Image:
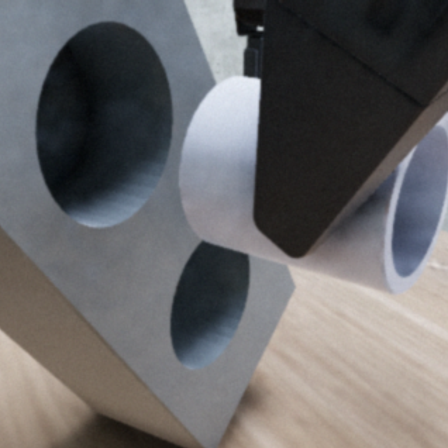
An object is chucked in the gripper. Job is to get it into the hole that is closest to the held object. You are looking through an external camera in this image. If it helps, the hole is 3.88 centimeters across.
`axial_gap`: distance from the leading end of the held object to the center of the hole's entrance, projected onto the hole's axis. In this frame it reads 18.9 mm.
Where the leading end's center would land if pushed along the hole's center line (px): x=155, y=148
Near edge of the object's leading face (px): x=179, y=154
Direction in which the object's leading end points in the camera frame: [-0.85, -0.26, 0.46]
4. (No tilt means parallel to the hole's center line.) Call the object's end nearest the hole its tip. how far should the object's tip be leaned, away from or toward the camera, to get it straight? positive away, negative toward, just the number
-3°
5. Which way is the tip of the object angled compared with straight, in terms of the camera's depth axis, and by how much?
Away from the camera, 3°
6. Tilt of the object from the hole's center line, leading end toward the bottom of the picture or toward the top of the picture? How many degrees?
1 degree up
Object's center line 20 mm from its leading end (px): x=317, y=180
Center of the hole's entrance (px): x=112, y=128
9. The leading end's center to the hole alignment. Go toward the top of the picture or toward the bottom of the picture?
Up
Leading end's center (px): x=230, y=162
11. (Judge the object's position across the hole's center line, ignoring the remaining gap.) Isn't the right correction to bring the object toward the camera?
Yes
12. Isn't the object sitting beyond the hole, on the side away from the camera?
Yes
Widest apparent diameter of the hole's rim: 206 px
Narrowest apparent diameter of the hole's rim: 136 px
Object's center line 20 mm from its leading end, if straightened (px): x=320, y=178
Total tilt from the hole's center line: 3 degrees
